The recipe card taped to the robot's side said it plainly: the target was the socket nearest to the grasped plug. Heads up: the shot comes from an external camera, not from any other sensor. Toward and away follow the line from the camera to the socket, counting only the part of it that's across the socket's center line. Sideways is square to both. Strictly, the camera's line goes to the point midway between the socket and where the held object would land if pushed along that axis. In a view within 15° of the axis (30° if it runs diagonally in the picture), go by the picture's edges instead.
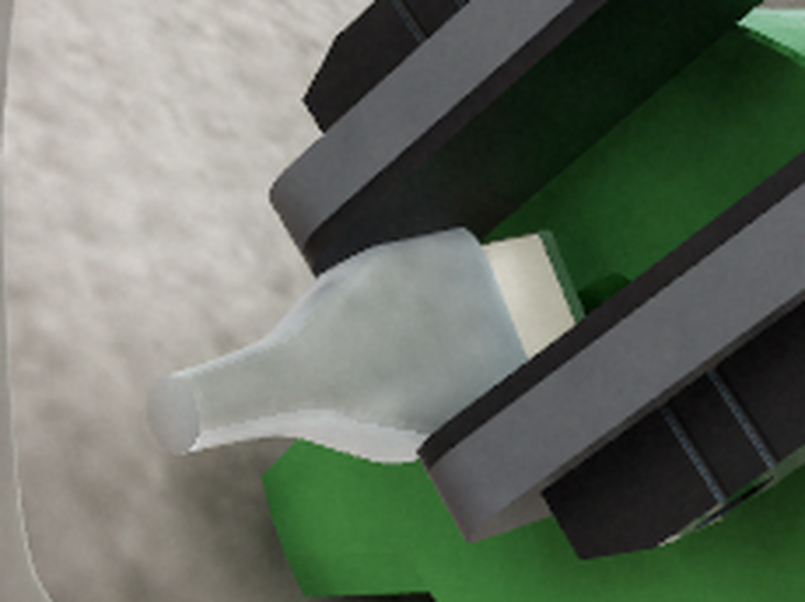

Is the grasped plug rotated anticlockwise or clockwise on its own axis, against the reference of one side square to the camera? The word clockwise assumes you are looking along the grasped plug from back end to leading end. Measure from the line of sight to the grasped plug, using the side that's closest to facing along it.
anticlockwise
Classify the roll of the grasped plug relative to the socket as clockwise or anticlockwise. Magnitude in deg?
clockwise, 1.5 deg
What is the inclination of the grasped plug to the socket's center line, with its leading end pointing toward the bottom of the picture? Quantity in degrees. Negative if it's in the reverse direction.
-0.7
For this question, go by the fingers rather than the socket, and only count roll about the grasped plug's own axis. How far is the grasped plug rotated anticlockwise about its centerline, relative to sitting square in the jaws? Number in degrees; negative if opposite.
-13.5
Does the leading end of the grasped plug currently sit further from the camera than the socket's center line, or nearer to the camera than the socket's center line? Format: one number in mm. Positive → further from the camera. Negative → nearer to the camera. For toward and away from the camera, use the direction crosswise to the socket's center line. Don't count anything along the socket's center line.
2.5
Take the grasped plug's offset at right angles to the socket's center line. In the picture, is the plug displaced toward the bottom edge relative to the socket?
No
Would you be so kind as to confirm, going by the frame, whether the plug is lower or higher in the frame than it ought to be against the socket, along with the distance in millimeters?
Higher, 6.8 mm
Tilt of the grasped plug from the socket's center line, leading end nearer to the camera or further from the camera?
nearer
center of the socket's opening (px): (629, 374)
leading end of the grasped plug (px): (566, 303)
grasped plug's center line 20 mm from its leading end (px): (416, 346)
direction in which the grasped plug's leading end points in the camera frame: [0.60, 0.00, 0.80]
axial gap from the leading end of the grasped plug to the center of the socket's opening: 2.1 mm
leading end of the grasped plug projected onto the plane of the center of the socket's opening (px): (579, 300)
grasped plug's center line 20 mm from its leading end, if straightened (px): (421, 341)
